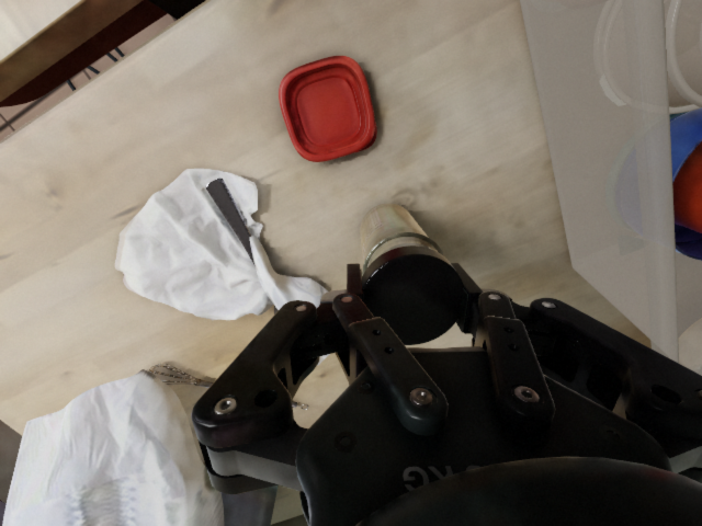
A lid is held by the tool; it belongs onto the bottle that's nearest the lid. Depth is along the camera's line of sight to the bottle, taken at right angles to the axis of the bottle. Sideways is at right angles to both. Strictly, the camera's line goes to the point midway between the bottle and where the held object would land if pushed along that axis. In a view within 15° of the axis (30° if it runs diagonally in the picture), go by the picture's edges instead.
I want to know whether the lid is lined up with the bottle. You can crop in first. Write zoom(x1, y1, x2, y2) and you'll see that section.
zoom(310, 220, 490, 400)
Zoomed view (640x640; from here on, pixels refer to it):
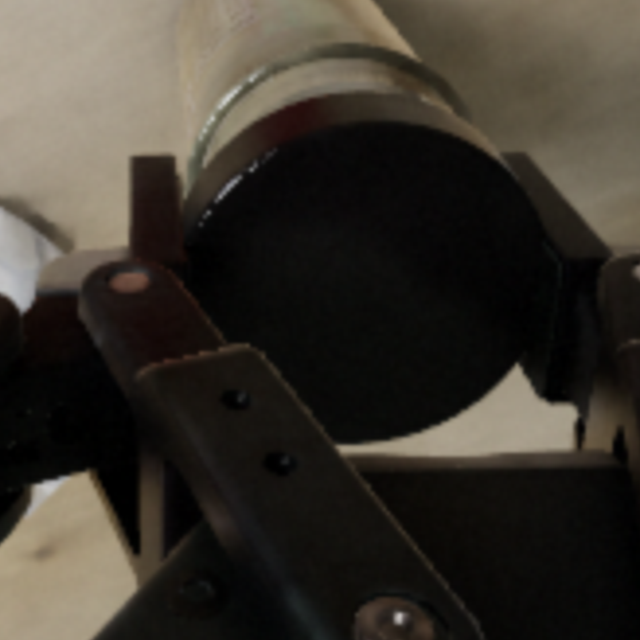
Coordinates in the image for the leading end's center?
(347, 254)
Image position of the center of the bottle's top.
(345, 212)
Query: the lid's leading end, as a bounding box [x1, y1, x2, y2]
[172, 90, 524, 398]
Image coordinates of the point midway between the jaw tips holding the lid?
(322, 203)
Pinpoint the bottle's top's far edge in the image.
(388, 323)
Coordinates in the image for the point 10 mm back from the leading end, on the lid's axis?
(361, 291)
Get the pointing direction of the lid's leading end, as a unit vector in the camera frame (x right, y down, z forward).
[-0.01, -0.40, 0.92]
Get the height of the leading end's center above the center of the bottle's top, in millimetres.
20.4 mm
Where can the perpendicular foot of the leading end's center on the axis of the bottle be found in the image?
(371, 275)
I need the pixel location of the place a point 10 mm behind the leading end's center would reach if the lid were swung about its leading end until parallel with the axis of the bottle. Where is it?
(361, 290)
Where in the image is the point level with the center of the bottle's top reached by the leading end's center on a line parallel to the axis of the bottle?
(324, 193)
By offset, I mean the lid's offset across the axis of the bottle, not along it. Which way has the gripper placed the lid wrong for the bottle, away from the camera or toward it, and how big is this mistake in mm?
Toward the camera, 4.6 mm.
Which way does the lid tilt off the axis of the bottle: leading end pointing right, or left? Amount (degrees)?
0°
